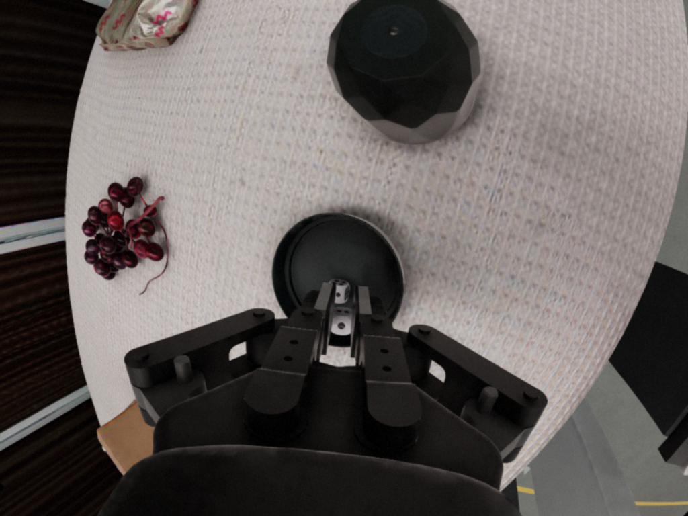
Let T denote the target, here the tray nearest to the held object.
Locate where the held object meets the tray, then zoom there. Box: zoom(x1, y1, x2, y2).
zoom(190, 130, 500, 440)
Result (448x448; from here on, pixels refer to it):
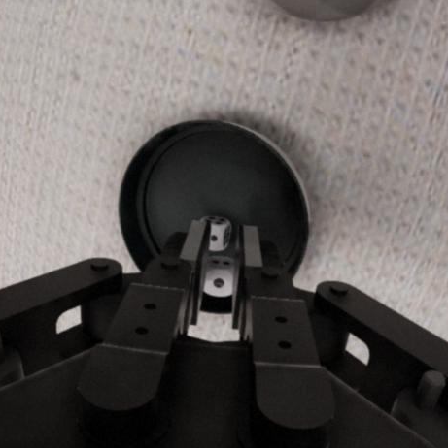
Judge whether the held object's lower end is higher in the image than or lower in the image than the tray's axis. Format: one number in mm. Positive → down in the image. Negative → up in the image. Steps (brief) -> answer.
Leading end at [220, 269], tray at [206, 223]
Gap along the axis ≈ 5.7 mm
Pushed straight in, it lands at [224, 263]
Its miss has a component of 38.7 px down in the image
Scale that way ≈ 2.36 px/mm
Offset = 38.7 / 2.36 = 16.4 mm
Answer: 16.4
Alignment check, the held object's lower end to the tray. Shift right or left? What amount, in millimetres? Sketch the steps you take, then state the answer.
Leading end at [220, 269], tray at [206, 223]
Gap along the axis ≈ 5.7 mm
Pushed straight in, it lands at [224, 263]
Its miss has a component of 18.8 px right
Scale that way ≈ 2.39 px/mm
Offset = 18.8 / 2.39 = 7.9 mm
Answer: left, 7.9 mm
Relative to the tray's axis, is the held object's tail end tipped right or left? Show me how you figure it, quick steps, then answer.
Leading end at [220, 269]
10 mm back along its center line: [218, 281]
If it were straight, that would be at [211, 279]
The difference has a component of 7.0 px right
At about 2.59 px/mm, that's 7.0 / 2.59 = 2.7 mm
Its tail end leans asin(2.7 / 10) = 16° that way, so its leading end points left
Answer: right
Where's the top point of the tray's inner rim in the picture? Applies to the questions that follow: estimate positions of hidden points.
[205, 123]
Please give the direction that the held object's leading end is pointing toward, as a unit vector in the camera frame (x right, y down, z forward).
[0.04, -0.28, 0.96]
